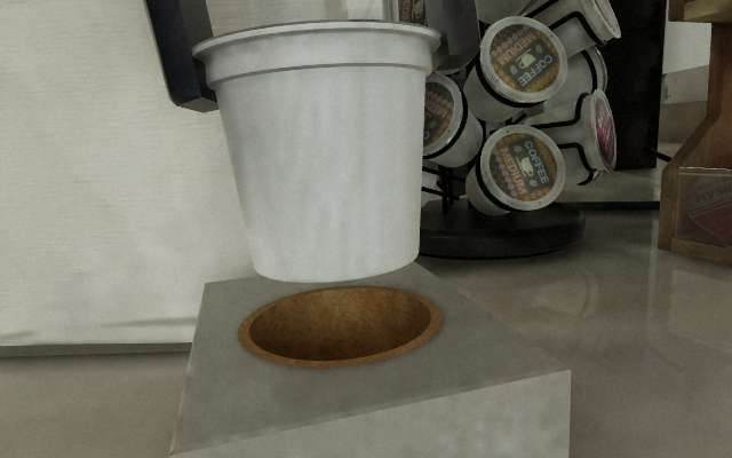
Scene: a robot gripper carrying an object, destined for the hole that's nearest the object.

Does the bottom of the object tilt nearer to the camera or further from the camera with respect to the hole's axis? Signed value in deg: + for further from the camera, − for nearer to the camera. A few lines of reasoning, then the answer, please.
If it were straight, the object would be seen about 75° from end-on
It's seen about 76° from end-on
Its upper end leans 76 - 75 = 1° further from the camera, so its bottom points nearer to the camera
Answer: -1

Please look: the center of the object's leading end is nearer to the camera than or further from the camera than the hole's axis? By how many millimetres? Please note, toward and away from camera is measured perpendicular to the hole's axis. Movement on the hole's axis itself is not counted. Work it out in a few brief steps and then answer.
Bottom at x=337, y=259, hole at x=340, y=318
Gap along the axis ≈ 15.8 mm
Pushed straight in, it lands at x=342, y=325
Its miss has a component of 7.4 px nearer to the camera
Scale that way ≈ 1.65 px/mm
Offset = 7.4 / 1.65 = 4.5 mm
Answer: 4.5 mm nearer
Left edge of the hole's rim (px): x=250, y=326
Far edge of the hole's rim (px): x=338, y=289
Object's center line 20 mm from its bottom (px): x=329, y=170
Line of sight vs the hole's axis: 68°
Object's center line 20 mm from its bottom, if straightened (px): x=330, y=170
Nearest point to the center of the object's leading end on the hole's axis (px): x=335, y=254
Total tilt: 2°
